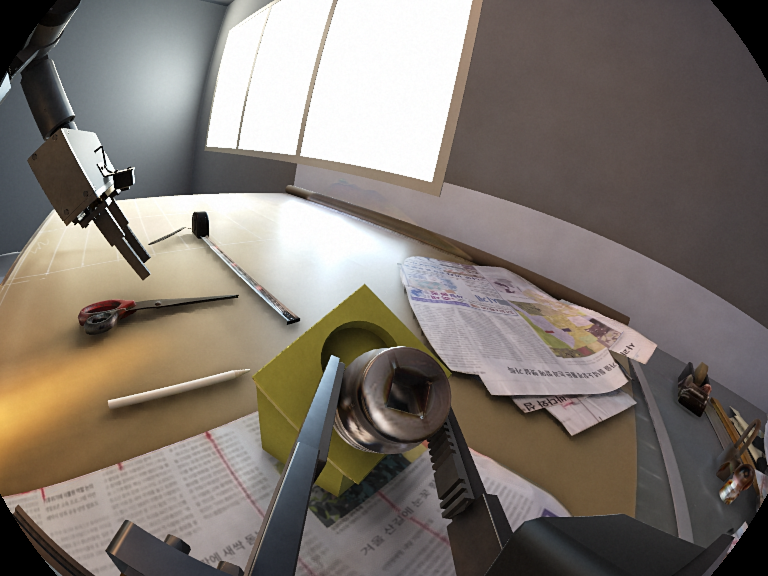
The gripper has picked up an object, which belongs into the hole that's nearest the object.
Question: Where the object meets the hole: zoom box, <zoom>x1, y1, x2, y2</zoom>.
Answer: <zoom>240, 270, 510, 540</zoom>
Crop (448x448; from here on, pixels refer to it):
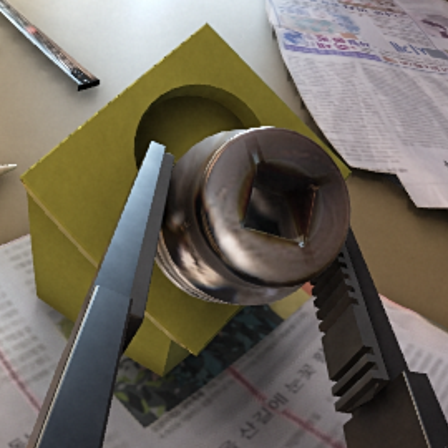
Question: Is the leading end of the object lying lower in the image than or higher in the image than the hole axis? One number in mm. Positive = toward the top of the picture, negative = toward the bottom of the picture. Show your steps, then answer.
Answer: Leading end at (223, 225), hole at (204, 150)
Gap along the axis ≈ 18.8 mm
Pushed straight in, it lands at (204, 229)
Its miss has a component of 71.6 px toward the bottom of the picture
Scale that way ≈ 3.17 px/mm
Offset = 71.6 / 3.17 = 22.6 mm
Answer: -22.6
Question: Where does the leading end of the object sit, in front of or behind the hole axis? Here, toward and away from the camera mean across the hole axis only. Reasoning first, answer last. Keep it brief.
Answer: Leading end at (223, 225), hole at (204, 150)
Gap along the axis ≈ 18.8 mm
Pushed straight in, it lands at (204, 229)
Its miss has a component of 36.4 px toward the viewer
Scale that way ≈ 3.03 px/mm
Offset = 36.4 / 3.03 = 12.0 mm
Answer: In front
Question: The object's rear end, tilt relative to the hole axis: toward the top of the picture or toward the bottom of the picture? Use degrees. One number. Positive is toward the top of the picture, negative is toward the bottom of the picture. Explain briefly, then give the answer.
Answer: Leading end at (223, 225)
30 mm back along its center line: (266, 210)
If it were straight, that would be at (265, 215)
The difference has a component of 4.4 px toward the top of the picture
At about 4.47 px/mm, that's 4.4 / 4.47 = 1.0 mm
Its rear end leans asin(1.0 / 30) = 2° that way, so its leading end points toward the bottom of the picture
Answer: 2
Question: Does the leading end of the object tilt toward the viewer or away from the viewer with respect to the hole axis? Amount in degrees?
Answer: 1° toward
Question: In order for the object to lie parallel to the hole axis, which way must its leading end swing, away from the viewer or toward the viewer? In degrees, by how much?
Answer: 1° away
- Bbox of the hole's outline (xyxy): [134, 84, 268, 220]
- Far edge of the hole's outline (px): (260, 123)
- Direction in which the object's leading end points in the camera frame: [-0.34, 0.46, 0.82]
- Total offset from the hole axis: 25.6 mm
